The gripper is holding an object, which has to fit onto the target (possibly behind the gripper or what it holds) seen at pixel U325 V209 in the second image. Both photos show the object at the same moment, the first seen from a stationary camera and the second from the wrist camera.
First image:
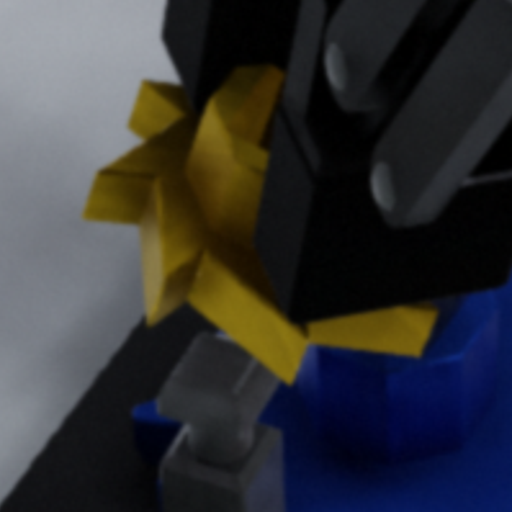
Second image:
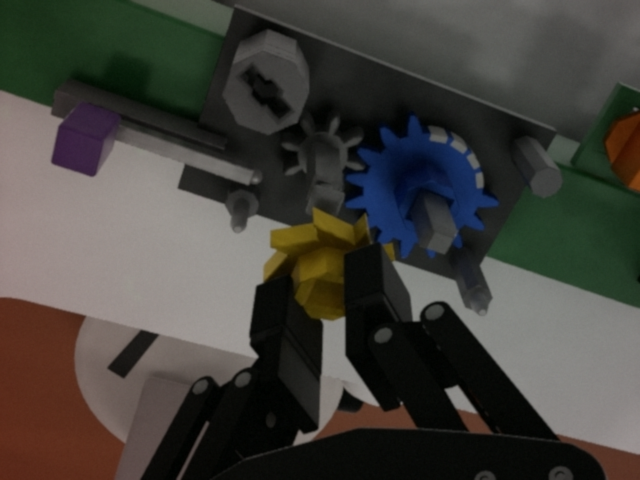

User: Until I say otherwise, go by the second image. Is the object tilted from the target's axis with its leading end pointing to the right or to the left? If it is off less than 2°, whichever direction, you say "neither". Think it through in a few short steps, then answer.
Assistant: Leading end at (327, 253)
10 mm back along its center line: (328, 285)
If it were straight, that would be at (328, 275)
The difference has a component of 0.4 px to the right
At about 4.37 px/mm, that's 0.4 / 4.37 = 0.1 mm
Its rear end leans asin(0.1 / 10) = 1° that way, so its leading end points to the left
So: neither
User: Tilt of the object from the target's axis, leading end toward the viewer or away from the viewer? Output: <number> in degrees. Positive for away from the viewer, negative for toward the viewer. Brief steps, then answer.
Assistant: If it were straight, the object would be seen about 30° from end-on
It's seen about 46° from end-on
Its rear end leans 46 - 30 = 16° away from the viewer, so its leading end points toward the viewer
So: -16
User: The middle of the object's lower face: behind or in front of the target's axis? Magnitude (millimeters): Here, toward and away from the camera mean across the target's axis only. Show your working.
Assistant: The second image: leading end at (327, 253), target at (325, 209)
The first image: leading end at (270, 241), target at (217, 361)
Let g be the gap along the axis, d the offset away from the second image's camera, and s the offset to the right in the second image
s ≈ -0.1 mm
In the second image it looks 10.7 mm out along the axis: 0.45 g + 0.89 d = 10.7
In the first image it looks 9.5 mm out along the axis: 0.69 g - 0.08 d + 0.72 s = 9.5
Solving: g = 14.4 mm, d = 4.7 mm
So: behind, 4.7 mm
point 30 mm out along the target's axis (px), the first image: (206, 99)
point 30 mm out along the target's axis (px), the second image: (328, 271)
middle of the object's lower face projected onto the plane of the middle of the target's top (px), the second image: (325, 225)
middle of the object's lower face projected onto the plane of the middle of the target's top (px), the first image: (273, 364)
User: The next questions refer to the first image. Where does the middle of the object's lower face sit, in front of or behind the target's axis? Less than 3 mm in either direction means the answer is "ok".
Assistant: ok
